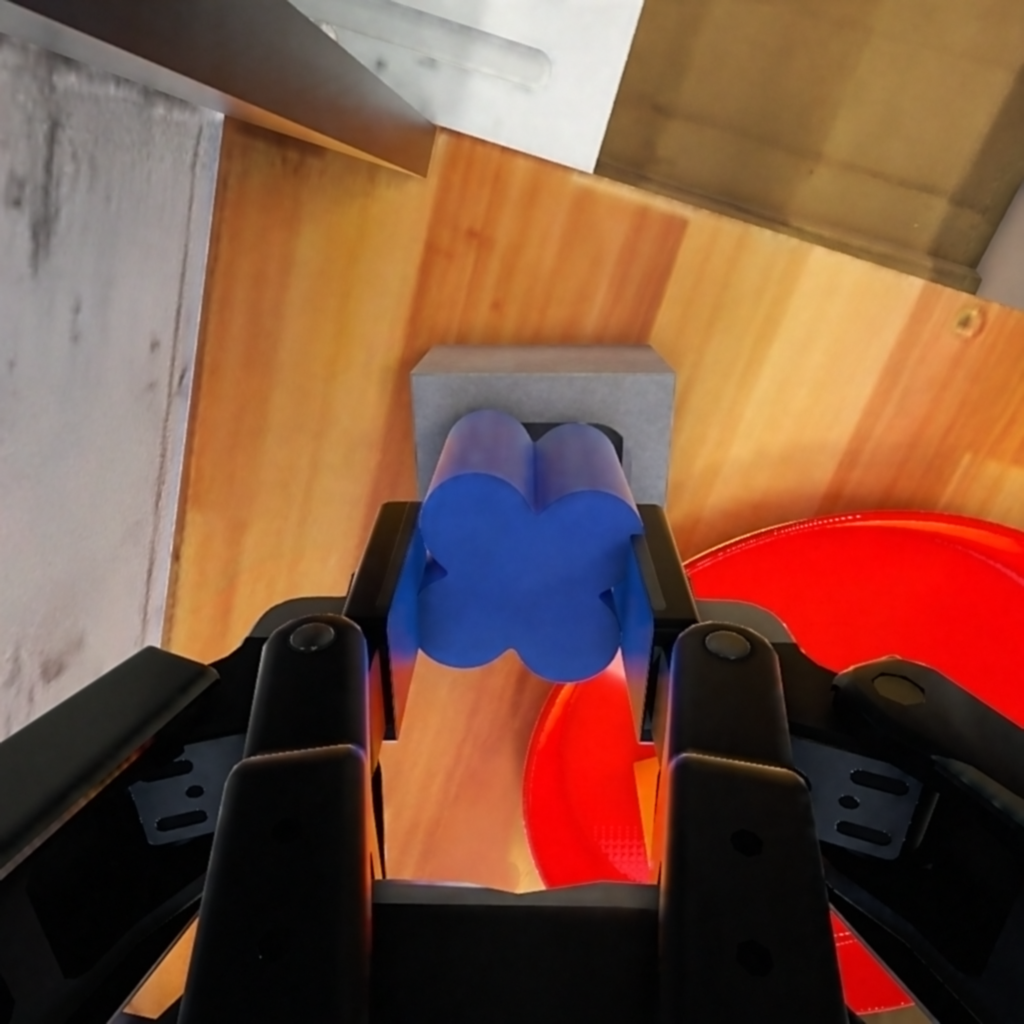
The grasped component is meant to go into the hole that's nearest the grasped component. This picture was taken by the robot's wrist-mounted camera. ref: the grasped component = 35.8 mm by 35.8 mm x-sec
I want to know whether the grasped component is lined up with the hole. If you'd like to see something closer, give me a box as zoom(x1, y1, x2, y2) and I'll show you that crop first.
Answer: zoom(350, 340, 700, 690)
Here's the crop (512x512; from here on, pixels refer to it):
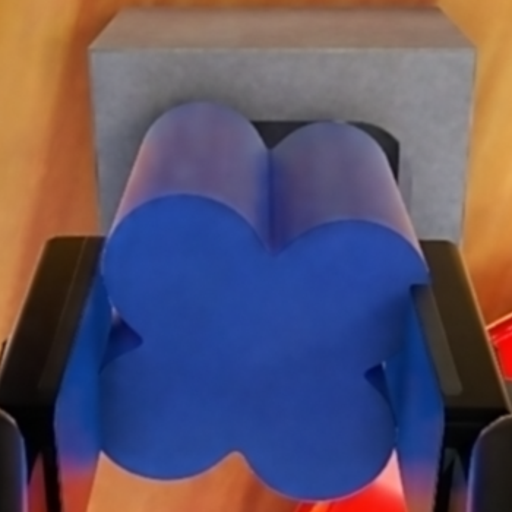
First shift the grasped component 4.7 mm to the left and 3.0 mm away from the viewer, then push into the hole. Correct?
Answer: Not yet. That move goes the wrong way. Roll the grasped component 9.1 deg anticlockwise, as seen from its tail end. Move the grasped component 4.7 mm to the right and 3.0 mm away from the viewer. Then slide it straight in.
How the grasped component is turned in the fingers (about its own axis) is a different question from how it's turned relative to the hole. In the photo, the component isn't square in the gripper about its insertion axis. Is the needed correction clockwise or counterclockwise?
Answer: Counterclockwise
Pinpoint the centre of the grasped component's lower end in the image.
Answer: (255, 230)
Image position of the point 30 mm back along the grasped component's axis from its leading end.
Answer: (254, 322)
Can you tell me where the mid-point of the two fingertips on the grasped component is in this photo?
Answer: (251, 302)
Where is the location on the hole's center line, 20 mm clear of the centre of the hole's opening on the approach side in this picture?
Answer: (288, 293)
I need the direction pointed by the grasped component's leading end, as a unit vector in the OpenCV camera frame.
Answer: [0.02, -0.38, 0.92]
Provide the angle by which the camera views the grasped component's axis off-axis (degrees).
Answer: 21.2 deg
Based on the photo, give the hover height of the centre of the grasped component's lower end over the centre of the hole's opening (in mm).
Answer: 4.6 mm
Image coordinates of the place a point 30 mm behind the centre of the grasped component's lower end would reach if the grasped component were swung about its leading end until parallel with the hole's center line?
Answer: (250, 320)
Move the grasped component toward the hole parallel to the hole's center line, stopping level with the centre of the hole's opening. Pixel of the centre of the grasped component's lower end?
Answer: (255, 219)
